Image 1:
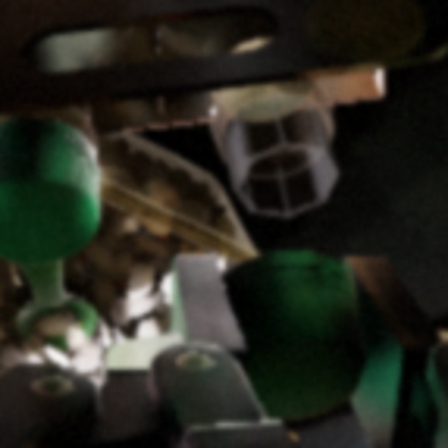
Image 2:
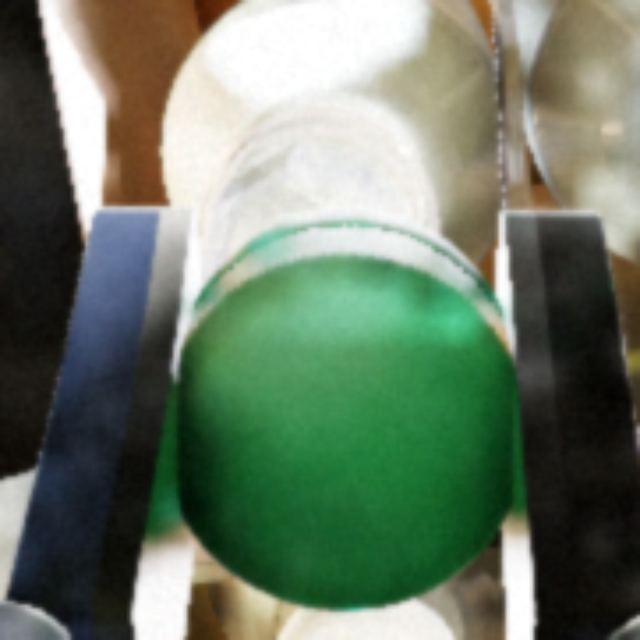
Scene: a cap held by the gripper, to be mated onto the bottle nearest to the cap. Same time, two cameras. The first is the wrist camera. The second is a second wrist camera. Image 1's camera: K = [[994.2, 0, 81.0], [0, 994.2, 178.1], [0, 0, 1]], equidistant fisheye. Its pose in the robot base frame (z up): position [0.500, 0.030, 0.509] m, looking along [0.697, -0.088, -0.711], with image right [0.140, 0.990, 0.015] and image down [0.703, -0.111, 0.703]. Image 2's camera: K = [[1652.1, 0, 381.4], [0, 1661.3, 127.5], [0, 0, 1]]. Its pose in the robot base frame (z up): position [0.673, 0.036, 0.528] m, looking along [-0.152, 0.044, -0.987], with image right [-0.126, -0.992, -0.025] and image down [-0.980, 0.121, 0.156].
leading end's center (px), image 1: (281, 296)
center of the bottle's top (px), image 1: (285, 181)
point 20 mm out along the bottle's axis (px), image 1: (302, 260)
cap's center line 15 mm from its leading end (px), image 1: (292, 369)
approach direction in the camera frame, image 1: [-0.02, -0.70, 0.71]
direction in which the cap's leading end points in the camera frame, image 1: [0.01, -0.71, 0.70]
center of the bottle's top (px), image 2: (307, 272)
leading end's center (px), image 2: (348, 365)
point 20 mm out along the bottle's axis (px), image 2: (290, 331)
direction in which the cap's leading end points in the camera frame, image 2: [0.00, -0.15, 0.99]
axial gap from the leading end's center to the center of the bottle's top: 28 mm
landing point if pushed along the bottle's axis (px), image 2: (361, 276)
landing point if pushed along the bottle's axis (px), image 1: (259, 180)
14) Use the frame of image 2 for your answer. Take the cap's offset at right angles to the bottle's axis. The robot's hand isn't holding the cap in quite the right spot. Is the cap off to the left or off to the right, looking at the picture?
It's off to the right.
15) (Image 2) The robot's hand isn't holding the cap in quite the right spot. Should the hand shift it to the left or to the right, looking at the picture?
It should shift it to the left.
